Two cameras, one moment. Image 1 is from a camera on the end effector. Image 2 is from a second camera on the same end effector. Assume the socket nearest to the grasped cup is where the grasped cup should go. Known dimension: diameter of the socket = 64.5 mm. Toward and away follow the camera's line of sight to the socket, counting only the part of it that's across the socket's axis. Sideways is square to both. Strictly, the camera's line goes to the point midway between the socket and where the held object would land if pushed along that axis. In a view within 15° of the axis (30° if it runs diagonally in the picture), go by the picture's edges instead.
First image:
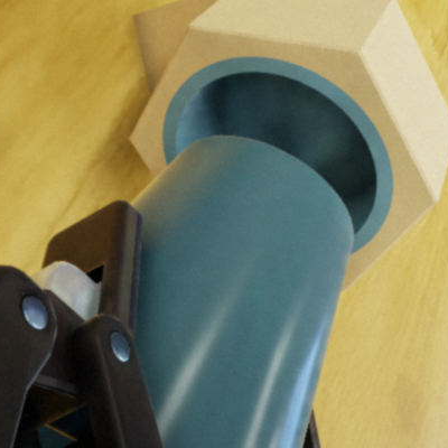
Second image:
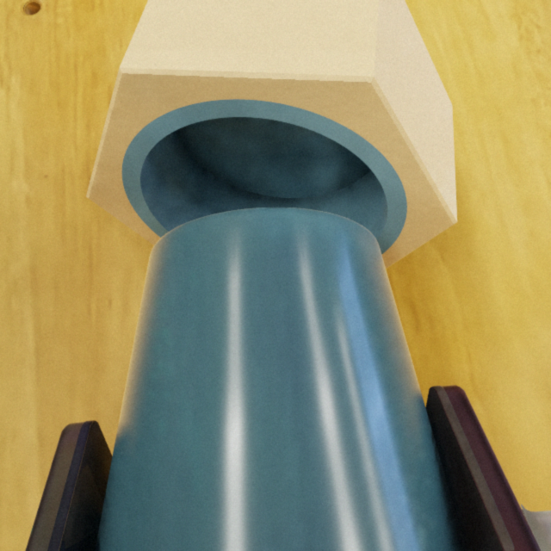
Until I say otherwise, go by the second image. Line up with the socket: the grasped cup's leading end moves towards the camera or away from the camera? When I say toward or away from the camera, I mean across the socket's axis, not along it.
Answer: Away
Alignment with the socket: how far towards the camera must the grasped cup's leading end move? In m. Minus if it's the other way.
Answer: -0.0025
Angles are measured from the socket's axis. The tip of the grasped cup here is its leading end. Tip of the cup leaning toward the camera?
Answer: Yes
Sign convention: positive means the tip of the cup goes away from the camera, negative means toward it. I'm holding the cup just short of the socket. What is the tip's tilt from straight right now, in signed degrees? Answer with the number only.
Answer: -9
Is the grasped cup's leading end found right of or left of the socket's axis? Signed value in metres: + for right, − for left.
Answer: +0.0025
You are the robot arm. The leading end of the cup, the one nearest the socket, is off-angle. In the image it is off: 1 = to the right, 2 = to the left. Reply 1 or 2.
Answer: 2
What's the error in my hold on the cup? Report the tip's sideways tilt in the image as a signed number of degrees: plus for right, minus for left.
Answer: -12°
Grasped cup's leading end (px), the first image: (264, 202)
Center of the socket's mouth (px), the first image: (271, 168)
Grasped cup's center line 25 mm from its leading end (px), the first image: (225, 272)
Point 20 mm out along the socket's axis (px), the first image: (246, 207)
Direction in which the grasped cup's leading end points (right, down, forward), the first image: [0.41, -0.67, 0.62]
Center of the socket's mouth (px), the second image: (262, 210)
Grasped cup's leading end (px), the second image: (264, 254)
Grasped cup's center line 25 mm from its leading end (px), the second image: (269, 355)
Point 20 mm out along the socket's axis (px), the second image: (250, 276)
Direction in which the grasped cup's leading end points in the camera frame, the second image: [-0.05, -0.95, 0.32]
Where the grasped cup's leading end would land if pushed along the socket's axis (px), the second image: (273, 206)
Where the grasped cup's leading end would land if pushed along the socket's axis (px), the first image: (281, 175)
